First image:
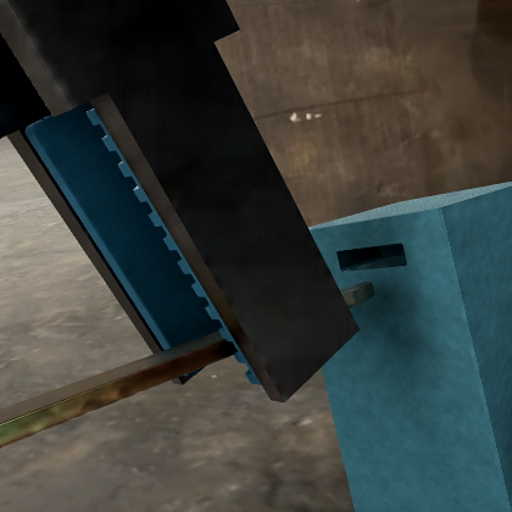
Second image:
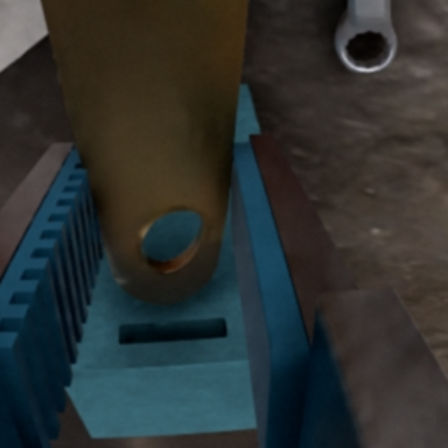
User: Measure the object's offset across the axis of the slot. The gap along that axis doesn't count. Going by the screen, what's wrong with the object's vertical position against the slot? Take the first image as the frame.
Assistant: It's low
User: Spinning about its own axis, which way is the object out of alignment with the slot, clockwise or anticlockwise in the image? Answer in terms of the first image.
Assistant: It's out anticlockwise.
